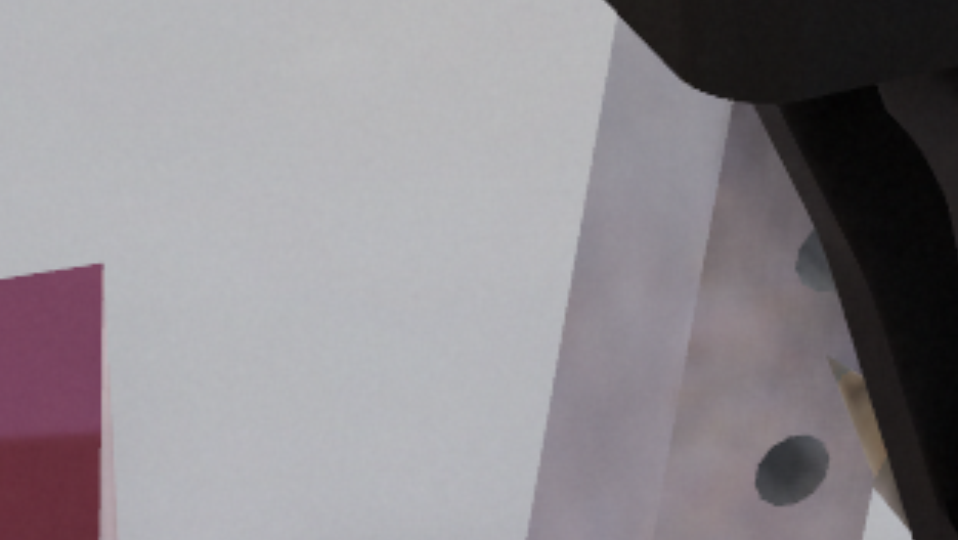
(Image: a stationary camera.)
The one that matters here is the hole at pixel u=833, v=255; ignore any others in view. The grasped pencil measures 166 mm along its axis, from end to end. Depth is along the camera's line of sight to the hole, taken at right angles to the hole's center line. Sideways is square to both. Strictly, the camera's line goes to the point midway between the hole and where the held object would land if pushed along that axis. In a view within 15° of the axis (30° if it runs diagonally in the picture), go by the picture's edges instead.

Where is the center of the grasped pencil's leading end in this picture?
(825, 354)
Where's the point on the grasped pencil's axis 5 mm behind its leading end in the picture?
(855, 389)
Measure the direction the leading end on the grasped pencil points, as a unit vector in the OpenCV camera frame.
[-0.38, -0.48, 0.79]
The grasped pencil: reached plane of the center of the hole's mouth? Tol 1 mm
yes
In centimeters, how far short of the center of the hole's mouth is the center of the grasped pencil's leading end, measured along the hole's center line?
0.0 cm
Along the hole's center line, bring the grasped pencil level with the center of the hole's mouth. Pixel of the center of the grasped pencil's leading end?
(823, 351)
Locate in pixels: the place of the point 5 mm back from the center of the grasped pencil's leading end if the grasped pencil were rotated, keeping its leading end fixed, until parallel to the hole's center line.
(855, 387)
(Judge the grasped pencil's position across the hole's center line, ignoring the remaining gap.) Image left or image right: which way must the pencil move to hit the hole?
Image right
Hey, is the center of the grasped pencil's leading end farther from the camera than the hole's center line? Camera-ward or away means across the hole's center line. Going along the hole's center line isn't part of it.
yes
